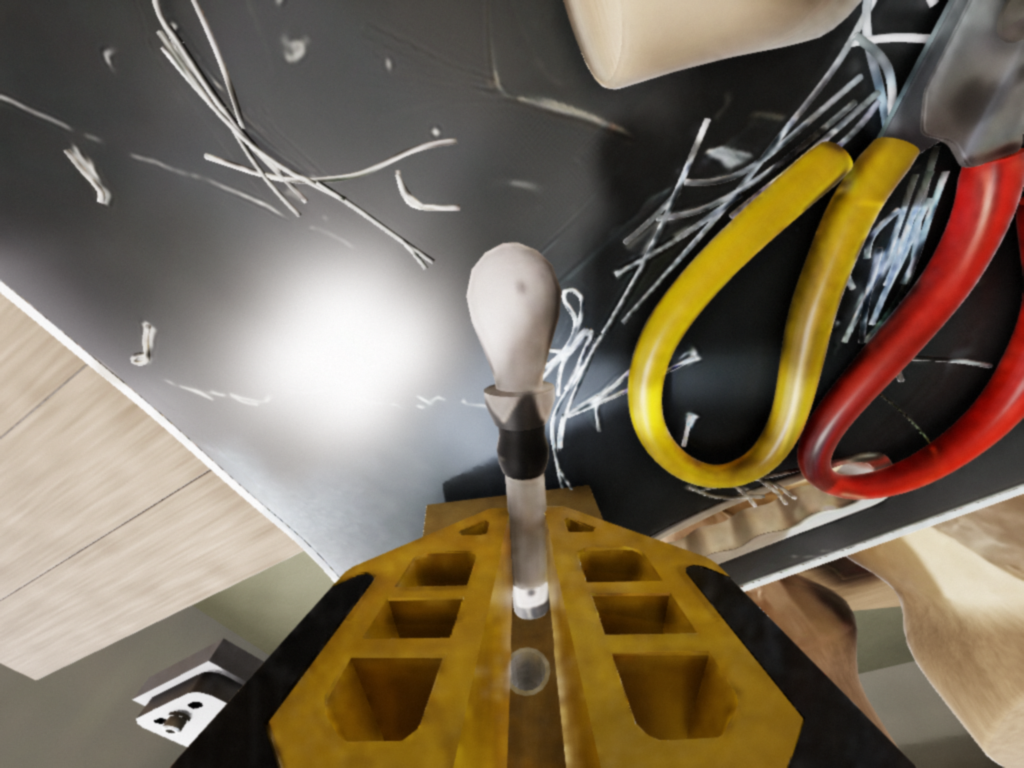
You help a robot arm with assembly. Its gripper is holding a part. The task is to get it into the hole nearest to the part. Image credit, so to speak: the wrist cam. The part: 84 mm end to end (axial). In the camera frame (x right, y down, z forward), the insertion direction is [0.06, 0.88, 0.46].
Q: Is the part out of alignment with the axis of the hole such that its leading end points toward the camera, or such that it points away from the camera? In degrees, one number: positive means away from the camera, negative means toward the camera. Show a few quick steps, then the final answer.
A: If it were straight, the part would be seen about 32° from end-on
It's seen about 43° from end-on
Its tail end leans 43 - 32 = 11° away from the camera, so its leading end points toward the camera
=> -11
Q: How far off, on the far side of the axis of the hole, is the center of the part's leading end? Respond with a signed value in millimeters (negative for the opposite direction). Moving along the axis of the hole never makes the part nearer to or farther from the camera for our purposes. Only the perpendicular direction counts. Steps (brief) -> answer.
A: Leading end at (532, 612), hole at (526, 670)
Gap along the axis ≈ 19.5 mm
Pushed straight in, it lands at (535, 657)
Its miss has a component of 11.7 px away from the camera
Scale that way ≈ 4.22 px/mm
Offset = 11.7 / 4.22 = 2.8 mm
=> 2.8
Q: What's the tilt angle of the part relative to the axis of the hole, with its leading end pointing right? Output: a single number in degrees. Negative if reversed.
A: -1
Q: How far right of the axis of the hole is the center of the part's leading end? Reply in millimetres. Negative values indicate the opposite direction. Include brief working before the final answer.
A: Leading end at (532, 612), hole at (526, 670)
Gap along the axis ≈ 19.5 mm
Pushed straight in, it lands at (535, 657)
Its miss has a component of 9.3 px right
Scale that way ≈ 3.84 px/mm
Offset = 9.3 / 3.84 = 2.4 mm
=> 2.4
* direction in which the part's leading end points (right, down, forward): [0.05, 0.96, 0.28]
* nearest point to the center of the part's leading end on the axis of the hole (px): (522, 625)
